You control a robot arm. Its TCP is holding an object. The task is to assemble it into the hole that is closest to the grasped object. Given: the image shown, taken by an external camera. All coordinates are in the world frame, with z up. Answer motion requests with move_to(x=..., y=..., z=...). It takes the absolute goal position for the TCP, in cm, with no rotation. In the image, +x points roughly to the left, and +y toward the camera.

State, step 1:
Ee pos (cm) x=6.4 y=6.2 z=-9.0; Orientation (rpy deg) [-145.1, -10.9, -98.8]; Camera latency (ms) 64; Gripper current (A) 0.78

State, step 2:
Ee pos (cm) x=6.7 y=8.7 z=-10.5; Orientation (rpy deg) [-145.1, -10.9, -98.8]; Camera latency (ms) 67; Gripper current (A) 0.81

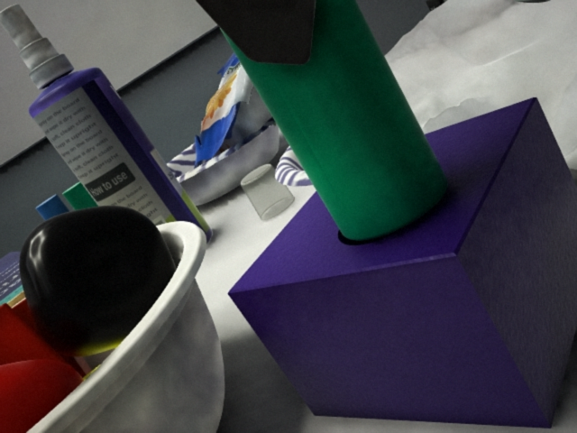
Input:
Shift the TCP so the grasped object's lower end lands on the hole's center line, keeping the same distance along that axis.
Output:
move_to(x=6.8, y=8.4, z=-10.5)

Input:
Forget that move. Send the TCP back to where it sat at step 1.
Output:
move_to(x=6.4, y=6.2, z=-9.0)

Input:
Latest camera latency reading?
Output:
67 ms
